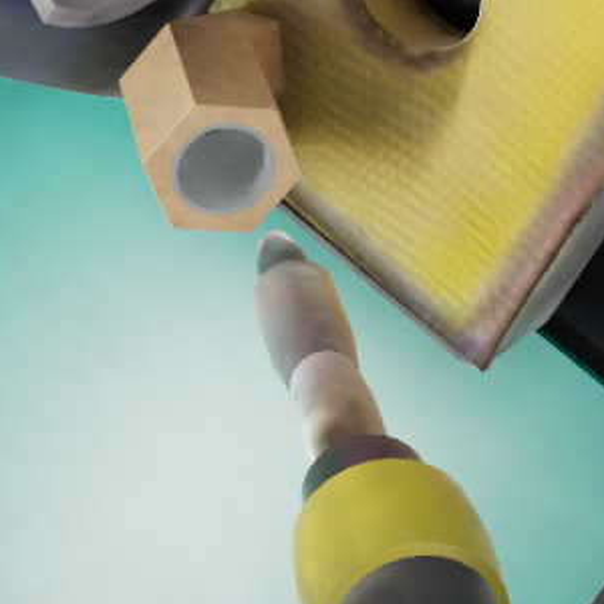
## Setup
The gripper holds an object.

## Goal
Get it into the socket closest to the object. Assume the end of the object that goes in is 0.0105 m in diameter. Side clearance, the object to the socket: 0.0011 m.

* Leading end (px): [272, 238]
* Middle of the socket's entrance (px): [223, 169]
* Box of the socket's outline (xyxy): [177, 128, 270, 210]
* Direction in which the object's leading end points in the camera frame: [-0.13, -0.35, 0.93]
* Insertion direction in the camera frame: [-0.15, -0.43, 0.89]
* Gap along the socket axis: 19.7 mm
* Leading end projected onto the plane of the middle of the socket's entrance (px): [245, 162]
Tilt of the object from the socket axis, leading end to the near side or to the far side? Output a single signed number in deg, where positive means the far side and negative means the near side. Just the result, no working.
+5
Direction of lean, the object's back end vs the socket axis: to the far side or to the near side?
Near side
